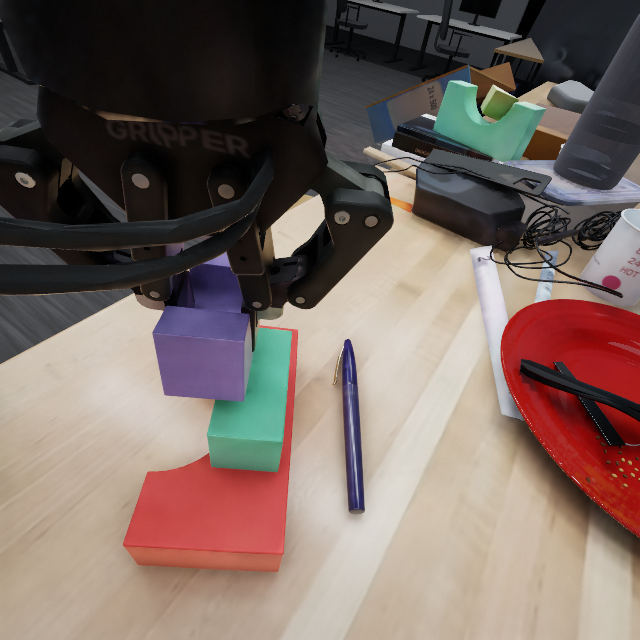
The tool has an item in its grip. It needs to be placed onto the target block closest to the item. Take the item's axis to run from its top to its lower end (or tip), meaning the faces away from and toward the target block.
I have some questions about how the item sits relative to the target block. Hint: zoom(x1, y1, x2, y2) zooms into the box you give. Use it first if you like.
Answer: zoom(80, 270, 330, 520)
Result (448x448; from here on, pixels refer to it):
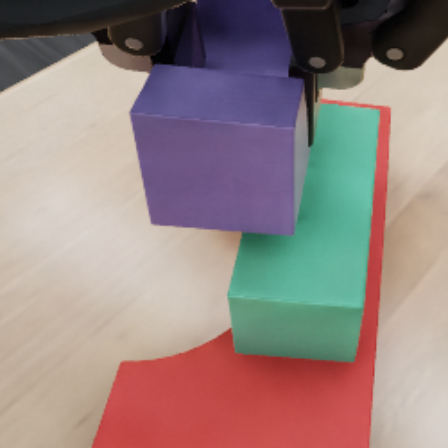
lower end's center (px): [251, 135]
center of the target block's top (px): [314, 188]
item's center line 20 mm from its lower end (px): [249, 83]
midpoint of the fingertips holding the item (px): [250, 115]
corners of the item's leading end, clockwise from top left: [217, 57], [325, 68], [295, 237], [149, 226]
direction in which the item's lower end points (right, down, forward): [-0.14, 0.78, 0.61]
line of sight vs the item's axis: 47.5°
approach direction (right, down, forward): [-0.14, 0.71, 0.69]
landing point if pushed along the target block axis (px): [252, 154]
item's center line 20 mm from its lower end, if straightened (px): [247, 88]
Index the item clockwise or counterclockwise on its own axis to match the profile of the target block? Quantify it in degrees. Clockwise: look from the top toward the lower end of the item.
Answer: 0.4° clockwise
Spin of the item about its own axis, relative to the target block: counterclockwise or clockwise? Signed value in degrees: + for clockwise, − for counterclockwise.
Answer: -0.4
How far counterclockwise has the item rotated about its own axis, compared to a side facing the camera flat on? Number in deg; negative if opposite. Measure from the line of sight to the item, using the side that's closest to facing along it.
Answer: -11.8
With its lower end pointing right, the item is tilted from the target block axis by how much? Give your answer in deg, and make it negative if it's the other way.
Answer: -1.2
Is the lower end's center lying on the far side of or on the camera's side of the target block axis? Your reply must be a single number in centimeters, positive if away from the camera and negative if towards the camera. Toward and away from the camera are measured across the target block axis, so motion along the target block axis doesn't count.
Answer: 1.46
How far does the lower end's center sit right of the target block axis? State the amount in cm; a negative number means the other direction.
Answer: -1.86
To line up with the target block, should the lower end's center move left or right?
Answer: right
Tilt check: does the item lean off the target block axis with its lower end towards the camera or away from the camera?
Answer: towards
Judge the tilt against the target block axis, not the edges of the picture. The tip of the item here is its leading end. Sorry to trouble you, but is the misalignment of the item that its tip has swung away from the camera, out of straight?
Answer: No
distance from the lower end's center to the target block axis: 2.37 cm
